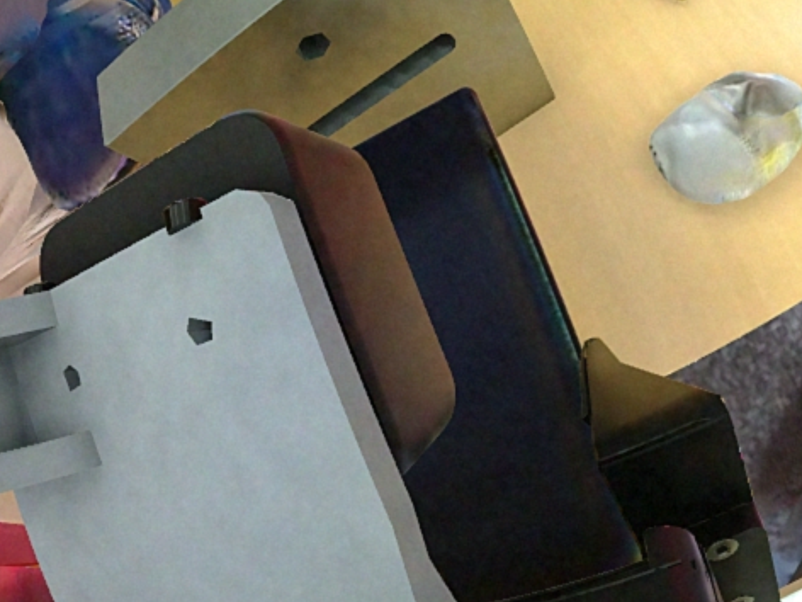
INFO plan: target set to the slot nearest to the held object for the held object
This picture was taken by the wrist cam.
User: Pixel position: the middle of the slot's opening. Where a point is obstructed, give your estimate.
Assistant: [367, 97]

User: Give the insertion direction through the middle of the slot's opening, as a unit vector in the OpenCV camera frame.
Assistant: [-0.39, -0.76, 0.52]

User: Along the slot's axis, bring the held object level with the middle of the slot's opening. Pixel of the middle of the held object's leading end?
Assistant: [364, 102]

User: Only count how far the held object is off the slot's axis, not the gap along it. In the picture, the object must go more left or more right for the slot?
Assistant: More right

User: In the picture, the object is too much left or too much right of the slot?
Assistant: Too much left

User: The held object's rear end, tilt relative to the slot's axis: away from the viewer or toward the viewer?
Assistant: Toward

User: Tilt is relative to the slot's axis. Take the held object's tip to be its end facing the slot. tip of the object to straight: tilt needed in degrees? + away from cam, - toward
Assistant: -9°

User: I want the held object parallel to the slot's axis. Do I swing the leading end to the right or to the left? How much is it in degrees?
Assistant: 9° left

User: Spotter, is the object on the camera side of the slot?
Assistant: No

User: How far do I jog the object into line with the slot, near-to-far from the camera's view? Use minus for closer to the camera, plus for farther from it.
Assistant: -2.0 mm
